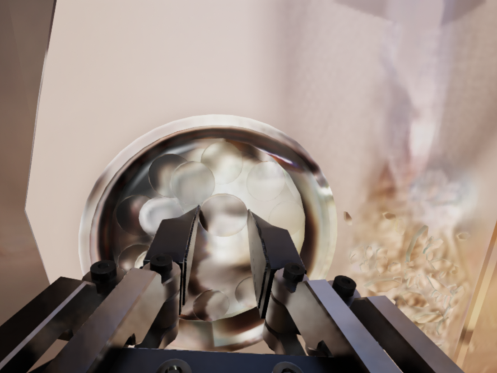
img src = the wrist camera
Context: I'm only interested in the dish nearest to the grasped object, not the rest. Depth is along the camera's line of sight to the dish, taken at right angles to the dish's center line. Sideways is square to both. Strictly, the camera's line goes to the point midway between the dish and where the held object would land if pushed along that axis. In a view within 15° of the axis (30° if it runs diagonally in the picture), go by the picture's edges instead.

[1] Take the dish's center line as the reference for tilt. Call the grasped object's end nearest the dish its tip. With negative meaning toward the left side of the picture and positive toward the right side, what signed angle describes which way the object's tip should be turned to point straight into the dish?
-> -14°

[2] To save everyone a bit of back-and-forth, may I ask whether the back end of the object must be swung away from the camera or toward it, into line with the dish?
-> Toward

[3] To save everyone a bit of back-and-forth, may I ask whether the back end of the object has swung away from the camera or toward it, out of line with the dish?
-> Away

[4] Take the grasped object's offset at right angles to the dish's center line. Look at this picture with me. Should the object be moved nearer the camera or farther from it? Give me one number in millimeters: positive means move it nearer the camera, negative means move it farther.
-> -24.5 mm

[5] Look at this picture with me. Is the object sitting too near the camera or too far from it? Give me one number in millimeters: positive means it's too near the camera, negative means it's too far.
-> +24.5 mm
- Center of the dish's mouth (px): [221, 250]
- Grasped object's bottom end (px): [223, 214]
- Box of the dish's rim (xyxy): [90, 125, 329, 348]
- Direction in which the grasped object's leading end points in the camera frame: [-0.05, -0.52, 0.85]
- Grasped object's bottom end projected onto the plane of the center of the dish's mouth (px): [219, 207]
